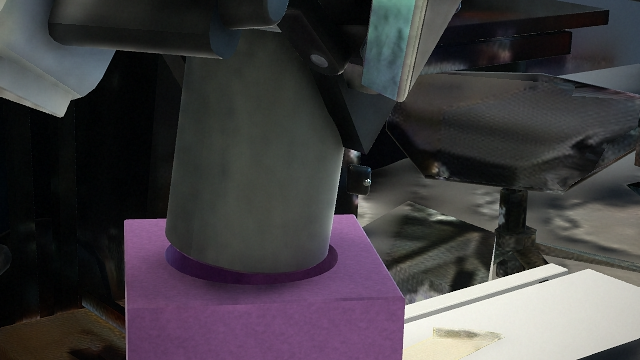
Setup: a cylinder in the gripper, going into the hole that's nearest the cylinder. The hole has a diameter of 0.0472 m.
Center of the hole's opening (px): (252, 253)
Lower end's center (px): (246, 242)
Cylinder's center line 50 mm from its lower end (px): (271, 61)
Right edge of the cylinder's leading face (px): (327, 252)
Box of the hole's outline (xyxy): [164, 226, 337, 284]
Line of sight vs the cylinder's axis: 68.4°
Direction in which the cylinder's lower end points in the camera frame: [-0.14, 0.94, 0.31]
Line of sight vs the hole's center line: 70.4°
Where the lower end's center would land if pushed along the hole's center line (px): (246, 260)
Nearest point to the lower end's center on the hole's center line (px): (252, 235)
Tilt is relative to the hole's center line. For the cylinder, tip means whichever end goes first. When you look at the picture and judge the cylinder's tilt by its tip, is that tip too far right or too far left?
The tip is too far left.
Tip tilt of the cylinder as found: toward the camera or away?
As found, the tip is tilted 2.7° away from the camera.
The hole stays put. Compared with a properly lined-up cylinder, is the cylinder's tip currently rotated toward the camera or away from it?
The tip is rotated 2.7° away from the camera.
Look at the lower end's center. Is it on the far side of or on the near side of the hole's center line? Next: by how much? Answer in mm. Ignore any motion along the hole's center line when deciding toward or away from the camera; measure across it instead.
Near side, 6 mm
